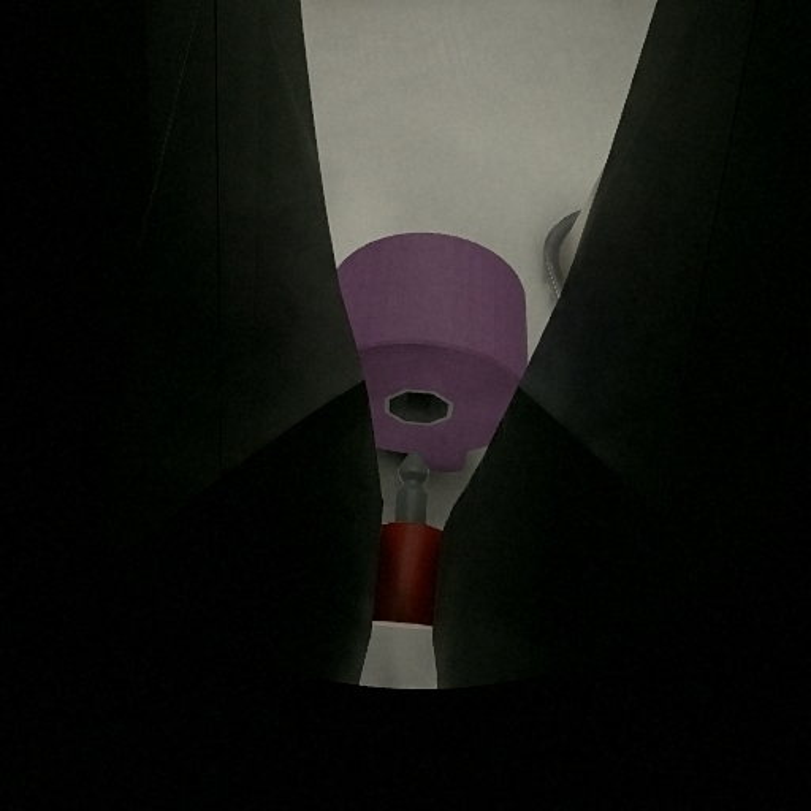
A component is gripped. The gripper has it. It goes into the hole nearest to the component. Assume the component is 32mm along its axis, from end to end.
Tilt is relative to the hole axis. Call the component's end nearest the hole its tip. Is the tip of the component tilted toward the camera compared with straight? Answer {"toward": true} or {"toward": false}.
{"toward": true}
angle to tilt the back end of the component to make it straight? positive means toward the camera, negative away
+5°
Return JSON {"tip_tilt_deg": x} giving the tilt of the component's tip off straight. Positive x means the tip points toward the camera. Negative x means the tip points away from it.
{"tip_tilt_deg": 5}
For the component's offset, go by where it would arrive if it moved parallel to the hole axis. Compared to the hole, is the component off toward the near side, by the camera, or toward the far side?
Toward the near side, 4 mm.
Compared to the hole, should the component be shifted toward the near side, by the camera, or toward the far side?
Toward the far side, 4 mm.
